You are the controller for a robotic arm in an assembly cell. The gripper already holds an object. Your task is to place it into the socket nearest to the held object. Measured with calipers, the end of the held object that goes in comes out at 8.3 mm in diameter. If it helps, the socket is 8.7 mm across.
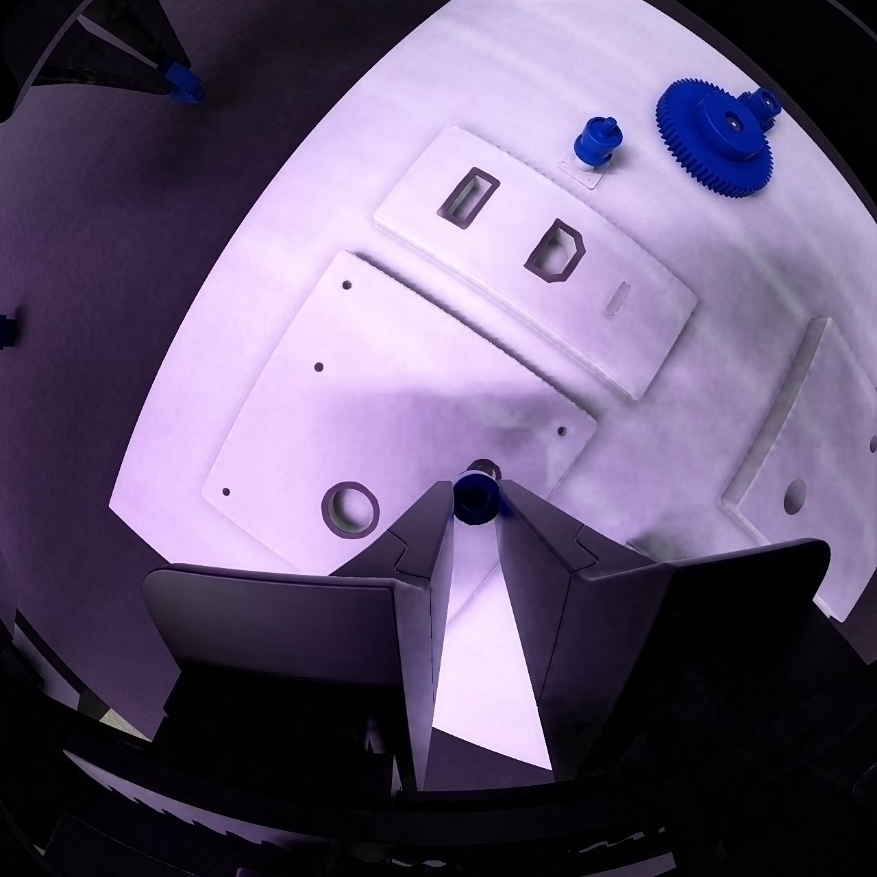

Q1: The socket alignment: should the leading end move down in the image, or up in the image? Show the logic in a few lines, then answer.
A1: Leading end at (468, 483), socket at (483, 477)
Gap along the axis ≈ 15.3 mm
Pushed straight in, it lands at (465, 472)
Its miss has a component of 4.3 px up in the image
Scale that way ≈ 2.81 px/mm
Offset = 4.3 / 2.81 = 1.5 mm
=> Down
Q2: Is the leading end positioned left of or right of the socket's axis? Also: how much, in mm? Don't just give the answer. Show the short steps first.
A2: Leading end at (468, 483), socket at (483, 477)
Gap along the axis ≈ 15.3 mm
Pushed straight in, it lands at (465, 472)
Its miss has a component of 17.6 px left
Scale that way ≈ 2.88 px/mm
Offset = 17.6 / 2.88 = 6.1 mm
=> Left, 6.1 mm
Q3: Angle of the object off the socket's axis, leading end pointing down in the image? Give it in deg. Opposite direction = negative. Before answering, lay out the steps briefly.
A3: Leading end at (468, 483)
20 mm back along its center line: (473, 494)
If it were straight, that would be at (471, 502)
The difference has a component of 7.9 px up in the image
At about 3.65 px/mm, that's 7.9 / 3.65 = 2.2 mm
Its rear end leans asin(2.2 / 20) = 6° that way, so its leading end points down in the image
=> 6
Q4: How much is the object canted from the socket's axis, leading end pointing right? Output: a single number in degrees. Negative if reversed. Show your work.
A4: Leading end at (468, 483)
20 mm back along its center line: (473, 494)
If it were straight, that would be at (471, 502)
The difference has a component of 1.5 px right
At about 3.8 px/mm, that's 1.5 / 3.8 = 0.4 mm
Its rear end leans asin(0.4 / 20) = 1° that way, so its leading end points left
=> -1
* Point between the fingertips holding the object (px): (469, 499)
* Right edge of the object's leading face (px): (481, 483)
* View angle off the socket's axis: 14°
